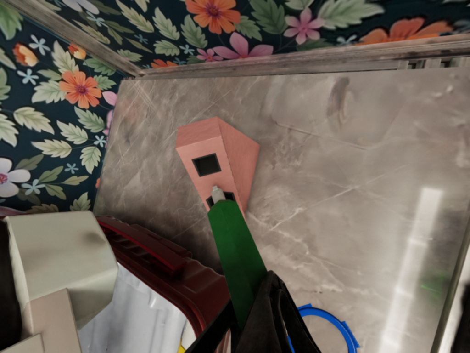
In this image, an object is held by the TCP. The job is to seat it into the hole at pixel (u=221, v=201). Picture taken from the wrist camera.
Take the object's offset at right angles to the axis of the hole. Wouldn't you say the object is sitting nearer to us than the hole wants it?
Yes
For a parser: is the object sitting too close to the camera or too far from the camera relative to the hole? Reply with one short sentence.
It is too close to the camera.
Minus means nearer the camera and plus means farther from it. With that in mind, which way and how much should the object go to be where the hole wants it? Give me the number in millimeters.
+28.5 mm
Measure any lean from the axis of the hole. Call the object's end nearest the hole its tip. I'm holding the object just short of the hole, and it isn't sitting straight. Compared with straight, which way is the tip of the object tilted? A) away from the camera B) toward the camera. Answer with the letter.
B
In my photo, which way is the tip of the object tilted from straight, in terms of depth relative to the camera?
Toward the camera
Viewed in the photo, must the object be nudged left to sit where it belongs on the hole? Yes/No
No
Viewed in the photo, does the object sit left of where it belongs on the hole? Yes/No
Yes
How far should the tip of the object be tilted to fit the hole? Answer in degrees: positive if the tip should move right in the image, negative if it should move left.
+9°
